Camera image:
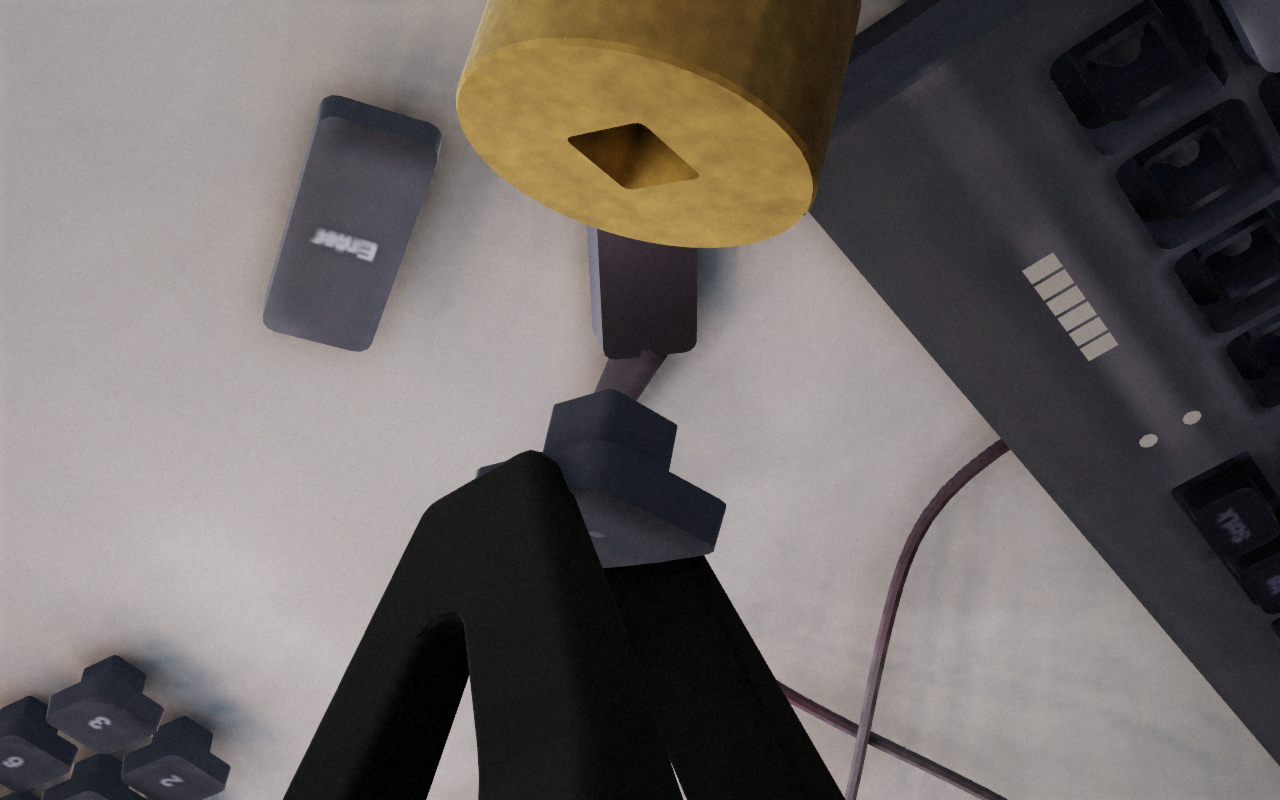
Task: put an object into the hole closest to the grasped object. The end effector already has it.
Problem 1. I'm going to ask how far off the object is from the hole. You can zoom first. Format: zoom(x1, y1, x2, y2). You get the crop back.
zoom(410, 0, 1030, 620)
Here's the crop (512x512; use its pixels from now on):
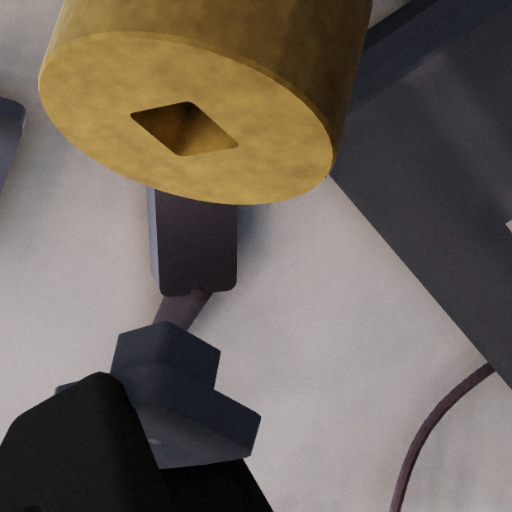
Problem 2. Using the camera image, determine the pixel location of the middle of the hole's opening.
(184, 130)
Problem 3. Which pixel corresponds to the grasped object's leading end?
(169, 343)
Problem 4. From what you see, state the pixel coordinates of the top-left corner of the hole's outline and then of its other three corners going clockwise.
(126, 114), (190, 100), (242, 146), (178, 157)
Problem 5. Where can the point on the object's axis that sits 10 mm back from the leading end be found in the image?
(151, 428)
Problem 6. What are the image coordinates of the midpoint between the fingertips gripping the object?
(125, 429)
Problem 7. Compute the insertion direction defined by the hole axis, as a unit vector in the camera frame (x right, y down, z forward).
[0.25, -0.91, 0.33]
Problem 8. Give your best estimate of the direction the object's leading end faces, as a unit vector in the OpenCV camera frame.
[0.18, -0.89, 0.41]
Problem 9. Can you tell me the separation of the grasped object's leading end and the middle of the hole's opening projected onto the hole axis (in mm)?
24
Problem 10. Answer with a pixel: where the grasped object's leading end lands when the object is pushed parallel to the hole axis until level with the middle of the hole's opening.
(222, 154)
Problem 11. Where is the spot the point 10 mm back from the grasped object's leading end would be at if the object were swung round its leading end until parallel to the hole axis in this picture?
(145, 429)
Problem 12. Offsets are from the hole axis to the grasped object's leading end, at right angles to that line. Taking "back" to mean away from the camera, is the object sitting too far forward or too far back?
too far back
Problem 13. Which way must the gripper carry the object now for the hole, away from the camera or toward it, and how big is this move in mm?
Toward the camera, 3 mm.
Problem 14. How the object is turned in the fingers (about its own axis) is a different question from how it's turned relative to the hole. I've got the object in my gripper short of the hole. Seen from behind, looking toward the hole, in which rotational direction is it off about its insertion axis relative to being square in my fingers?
Counter-clockwise
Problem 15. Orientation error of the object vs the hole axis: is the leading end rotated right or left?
Left
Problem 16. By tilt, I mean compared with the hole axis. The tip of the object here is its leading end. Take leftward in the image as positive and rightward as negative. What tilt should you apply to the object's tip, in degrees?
-3°
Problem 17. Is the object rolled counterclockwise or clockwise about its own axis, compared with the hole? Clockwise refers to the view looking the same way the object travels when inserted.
Counterclockwise
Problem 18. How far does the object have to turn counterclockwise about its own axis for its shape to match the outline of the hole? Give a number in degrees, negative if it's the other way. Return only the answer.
-8
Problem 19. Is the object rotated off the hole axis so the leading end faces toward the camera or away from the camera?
Away
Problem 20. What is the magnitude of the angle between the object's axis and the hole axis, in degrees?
6
